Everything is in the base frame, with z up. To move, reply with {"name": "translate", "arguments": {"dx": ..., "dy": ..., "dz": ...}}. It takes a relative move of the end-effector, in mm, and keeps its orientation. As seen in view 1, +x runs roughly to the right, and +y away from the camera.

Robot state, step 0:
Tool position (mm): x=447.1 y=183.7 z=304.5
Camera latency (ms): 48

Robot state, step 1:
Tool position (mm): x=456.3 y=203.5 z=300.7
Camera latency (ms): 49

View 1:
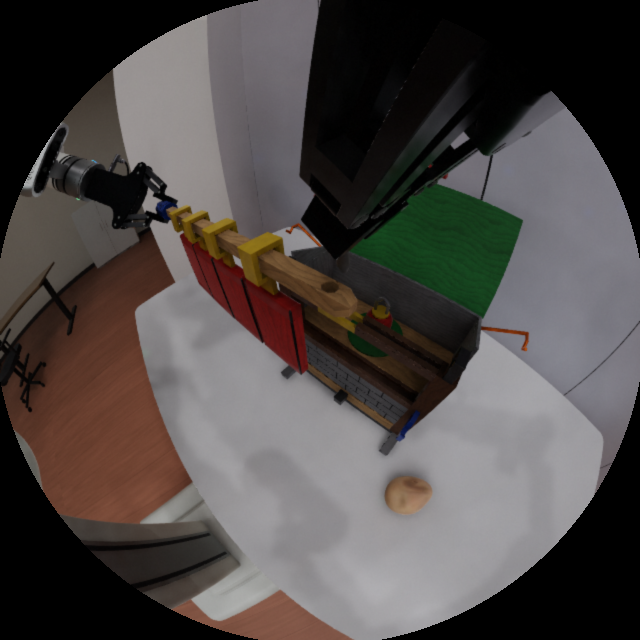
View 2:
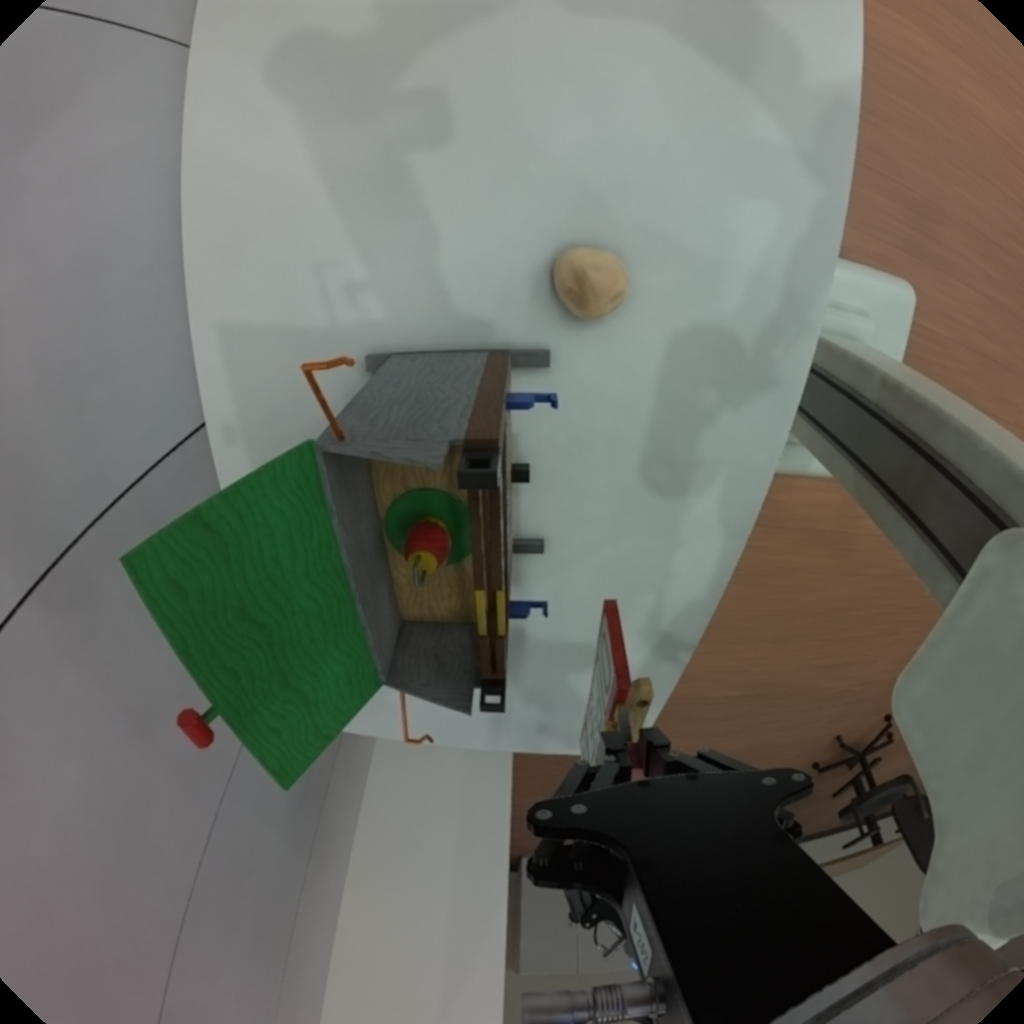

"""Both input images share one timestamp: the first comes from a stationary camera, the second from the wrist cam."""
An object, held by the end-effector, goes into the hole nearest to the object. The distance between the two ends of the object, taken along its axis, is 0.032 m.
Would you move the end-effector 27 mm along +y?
{"name": "translate", "arguments": {"dx": 0.0, "dy": 27.0, "dz": 0.0}}
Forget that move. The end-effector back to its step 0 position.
{"name": "translate", "arguments": {"dx": -9.2, "dy": -19.8, "dz": 3.8}}
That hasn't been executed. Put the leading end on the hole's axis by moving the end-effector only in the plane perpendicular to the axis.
{"name": "translate", "arguments": {"dx": -6.2, "dy": -7.0, "dz": 0.0}}
